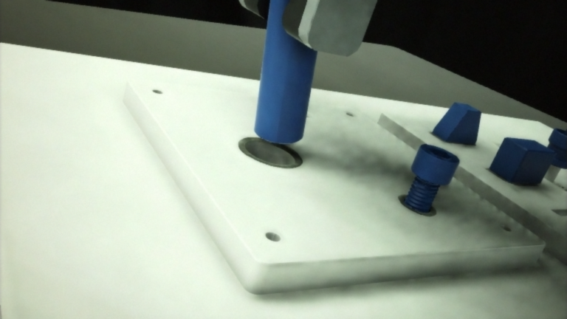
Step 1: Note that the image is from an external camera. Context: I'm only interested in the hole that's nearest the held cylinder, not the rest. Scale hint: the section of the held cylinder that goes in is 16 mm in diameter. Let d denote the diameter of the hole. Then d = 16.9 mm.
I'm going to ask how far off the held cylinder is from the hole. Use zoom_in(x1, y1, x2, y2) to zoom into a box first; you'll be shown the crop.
zoom_in(170, 40, 370, 240)
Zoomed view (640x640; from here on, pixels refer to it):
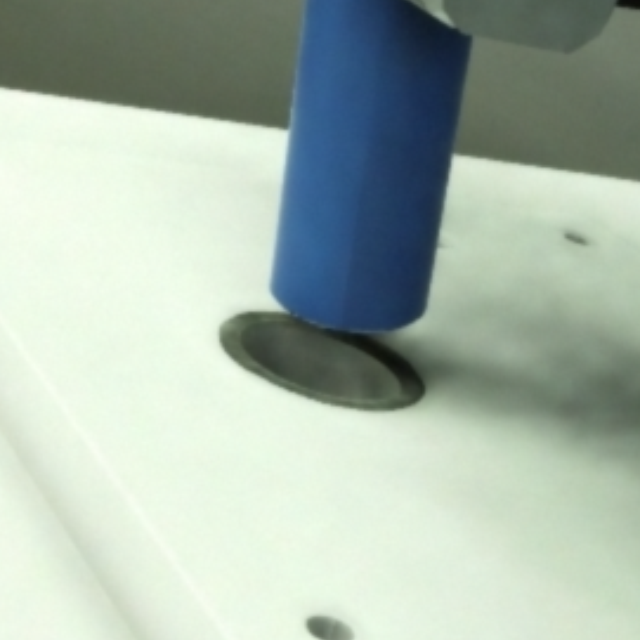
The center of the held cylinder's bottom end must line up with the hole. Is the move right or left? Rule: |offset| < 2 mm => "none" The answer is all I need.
none
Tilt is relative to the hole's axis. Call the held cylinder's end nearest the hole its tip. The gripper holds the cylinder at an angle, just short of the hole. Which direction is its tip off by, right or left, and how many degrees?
Right, 9 degrees
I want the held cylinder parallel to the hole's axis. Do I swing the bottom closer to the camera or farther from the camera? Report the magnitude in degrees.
closer, 6°
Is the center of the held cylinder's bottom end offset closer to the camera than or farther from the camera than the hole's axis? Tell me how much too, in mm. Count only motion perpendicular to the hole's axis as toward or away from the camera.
farther, 3.5 mm
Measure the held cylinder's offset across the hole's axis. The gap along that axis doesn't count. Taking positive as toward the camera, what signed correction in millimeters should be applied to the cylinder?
+3.5 mm
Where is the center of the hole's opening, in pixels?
x=322, y=359
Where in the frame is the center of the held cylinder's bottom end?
x=347, y=299
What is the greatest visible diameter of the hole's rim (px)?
170 px
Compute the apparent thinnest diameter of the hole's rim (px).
62 px
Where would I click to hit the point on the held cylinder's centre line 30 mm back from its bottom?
x=388, y=8
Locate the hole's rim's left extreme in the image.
x=239, y=332
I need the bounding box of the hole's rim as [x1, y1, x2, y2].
[239, 321, 402, 400]
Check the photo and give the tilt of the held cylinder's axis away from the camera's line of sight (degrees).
65°
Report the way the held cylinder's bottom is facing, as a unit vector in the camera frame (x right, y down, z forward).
[-0.13, 0.88, 0.46]
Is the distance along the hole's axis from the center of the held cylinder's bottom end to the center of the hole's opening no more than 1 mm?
no
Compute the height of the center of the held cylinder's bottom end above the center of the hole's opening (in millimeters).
5.7 mm
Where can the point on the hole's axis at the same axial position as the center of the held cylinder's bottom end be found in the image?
x=338, y=308
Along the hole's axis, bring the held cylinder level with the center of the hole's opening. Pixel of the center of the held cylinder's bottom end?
x=331, y=349
